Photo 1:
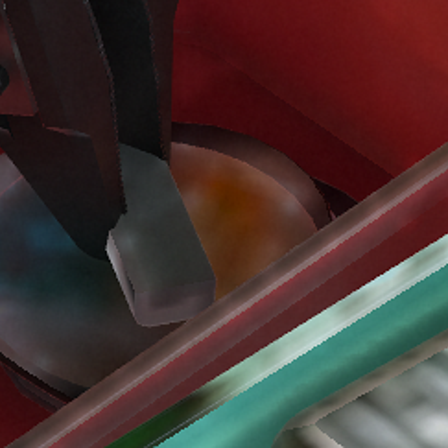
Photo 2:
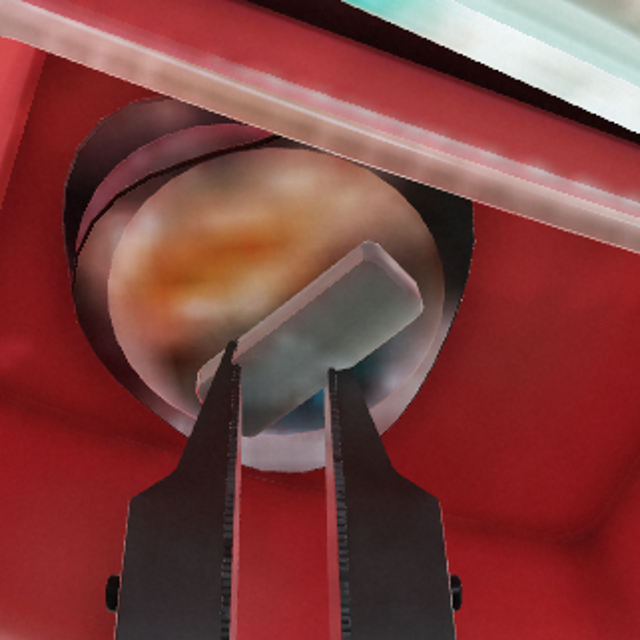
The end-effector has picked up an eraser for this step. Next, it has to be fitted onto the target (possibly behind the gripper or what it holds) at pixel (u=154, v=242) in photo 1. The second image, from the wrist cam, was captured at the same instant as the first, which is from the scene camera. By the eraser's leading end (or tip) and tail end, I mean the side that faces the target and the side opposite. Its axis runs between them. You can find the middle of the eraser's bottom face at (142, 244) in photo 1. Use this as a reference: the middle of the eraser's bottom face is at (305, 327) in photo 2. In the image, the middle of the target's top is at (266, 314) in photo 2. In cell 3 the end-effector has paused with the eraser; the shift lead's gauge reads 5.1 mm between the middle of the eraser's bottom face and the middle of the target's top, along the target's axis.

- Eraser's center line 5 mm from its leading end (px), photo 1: (144, 221)
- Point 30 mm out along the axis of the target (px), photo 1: (161, 98)
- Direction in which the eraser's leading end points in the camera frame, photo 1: [-0.03, 0.72, 0.69]
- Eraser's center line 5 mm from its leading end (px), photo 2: (307, 344)
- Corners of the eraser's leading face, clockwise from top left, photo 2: (194, 367), (369, 231), (420, 284), (247, 413)
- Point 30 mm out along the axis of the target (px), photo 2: (267, 429)
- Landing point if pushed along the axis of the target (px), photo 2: (304, 311)
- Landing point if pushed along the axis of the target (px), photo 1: (141, 268)

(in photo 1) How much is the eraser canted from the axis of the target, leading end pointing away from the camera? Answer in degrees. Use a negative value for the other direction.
1

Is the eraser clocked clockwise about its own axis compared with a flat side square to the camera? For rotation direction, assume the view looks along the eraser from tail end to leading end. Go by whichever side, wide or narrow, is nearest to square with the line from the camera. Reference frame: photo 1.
No

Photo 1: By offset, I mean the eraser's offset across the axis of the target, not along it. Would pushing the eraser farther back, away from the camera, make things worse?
No

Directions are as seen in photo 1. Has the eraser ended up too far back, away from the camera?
No

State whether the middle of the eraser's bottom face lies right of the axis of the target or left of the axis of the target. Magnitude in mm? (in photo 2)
6.0 mm right
